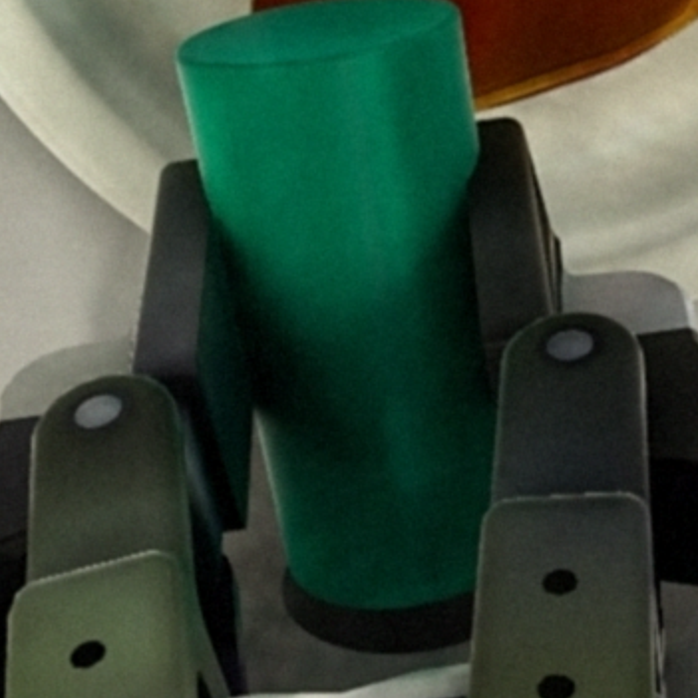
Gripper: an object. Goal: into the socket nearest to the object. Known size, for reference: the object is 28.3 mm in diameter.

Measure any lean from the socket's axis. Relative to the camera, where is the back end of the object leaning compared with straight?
Away from the camera
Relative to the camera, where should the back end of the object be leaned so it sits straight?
Toward the camera
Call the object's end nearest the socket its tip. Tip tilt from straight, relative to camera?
4° toward the camera.
